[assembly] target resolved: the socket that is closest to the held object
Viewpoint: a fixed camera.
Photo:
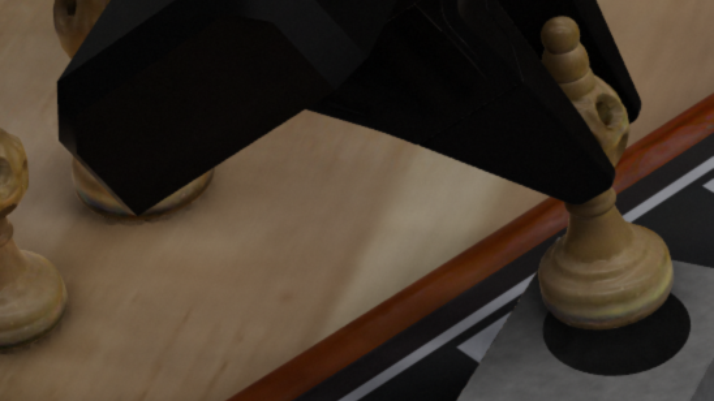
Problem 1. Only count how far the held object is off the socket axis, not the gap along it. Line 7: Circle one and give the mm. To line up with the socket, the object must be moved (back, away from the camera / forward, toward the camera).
Forward, toward the camera, 8 mm

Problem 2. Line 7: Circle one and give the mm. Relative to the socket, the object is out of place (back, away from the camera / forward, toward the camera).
Back, away from the camera, 8 mm

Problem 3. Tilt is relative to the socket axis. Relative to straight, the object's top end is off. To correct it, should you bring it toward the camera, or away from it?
toward

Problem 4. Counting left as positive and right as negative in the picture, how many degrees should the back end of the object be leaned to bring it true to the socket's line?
-5.6°

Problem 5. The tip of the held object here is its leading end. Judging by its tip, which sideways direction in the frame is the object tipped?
Right

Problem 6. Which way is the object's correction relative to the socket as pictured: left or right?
Right

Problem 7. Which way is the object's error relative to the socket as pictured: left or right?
Left

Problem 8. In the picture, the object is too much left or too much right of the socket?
Too much left
